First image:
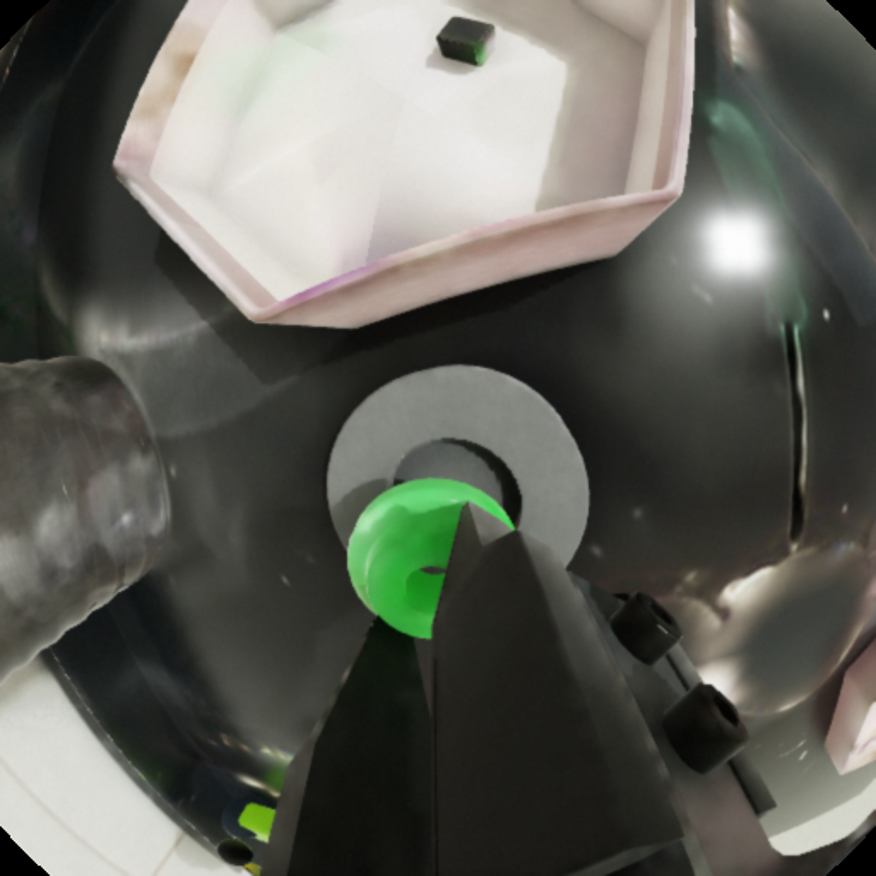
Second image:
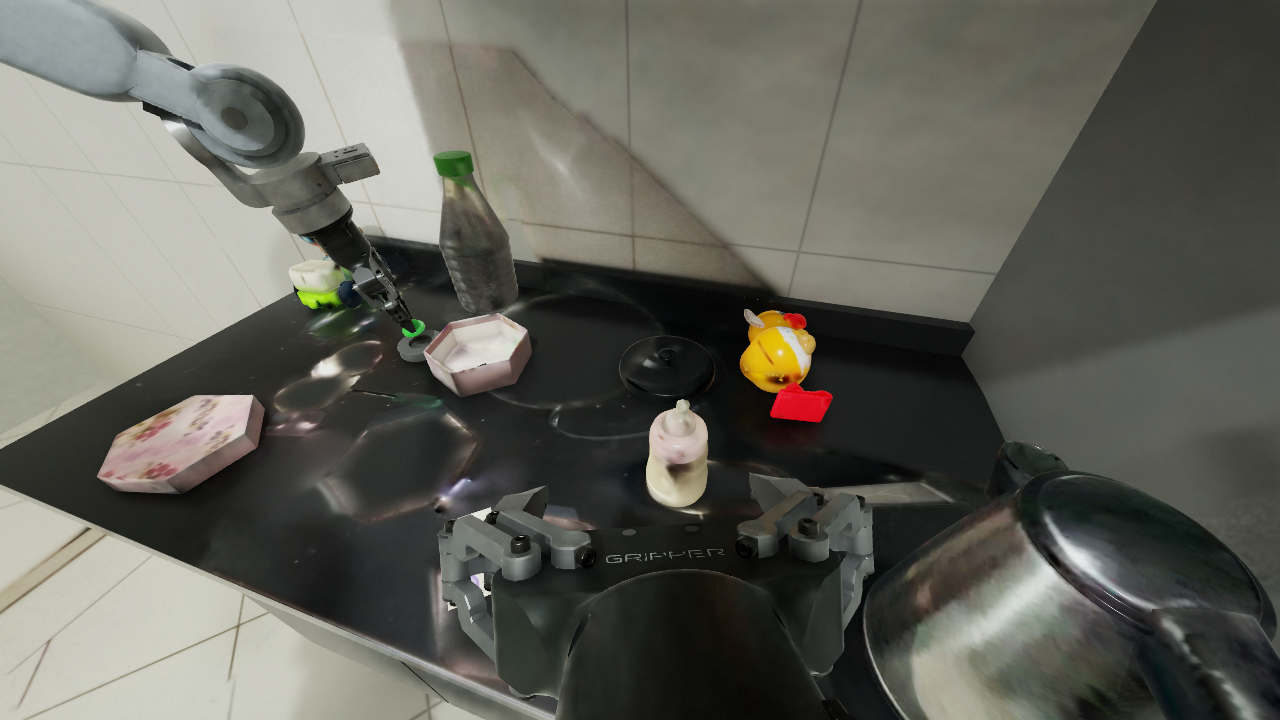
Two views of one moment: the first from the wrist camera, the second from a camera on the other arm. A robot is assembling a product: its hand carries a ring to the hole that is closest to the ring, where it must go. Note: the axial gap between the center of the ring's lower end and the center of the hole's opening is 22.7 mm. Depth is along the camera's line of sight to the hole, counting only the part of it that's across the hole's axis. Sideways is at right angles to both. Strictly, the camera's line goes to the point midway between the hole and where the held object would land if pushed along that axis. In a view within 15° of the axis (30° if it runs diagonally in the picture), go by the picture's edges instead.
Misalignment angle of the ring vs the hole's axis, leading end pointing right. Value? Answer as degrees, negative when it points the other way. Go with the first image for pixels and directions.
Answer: -9.9
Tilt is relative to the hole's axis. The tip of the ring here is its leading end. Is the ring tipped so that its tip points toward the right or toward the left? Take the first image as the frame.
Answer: Its tip points toward the left.
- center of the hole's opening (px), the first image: (451, 507)
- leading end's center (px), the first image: (434, 553)
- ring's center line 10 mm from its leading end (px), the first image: (433, 582)
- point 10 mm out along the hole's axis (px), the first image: (444, 523)
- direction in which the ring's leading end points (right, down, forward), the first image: [0.02, -0.25, 0.97]
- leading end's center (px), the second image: (414, 330)
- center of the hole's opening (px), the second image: (420, 341)
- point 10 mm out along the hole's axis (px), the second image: (418, 336)
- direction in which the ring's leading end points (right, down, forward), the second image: [0.11, 0.67, 0.73]
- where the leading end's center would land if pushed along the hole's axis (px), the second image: (419, 341)
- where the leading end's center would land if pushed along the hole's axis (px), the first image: (452, 510)
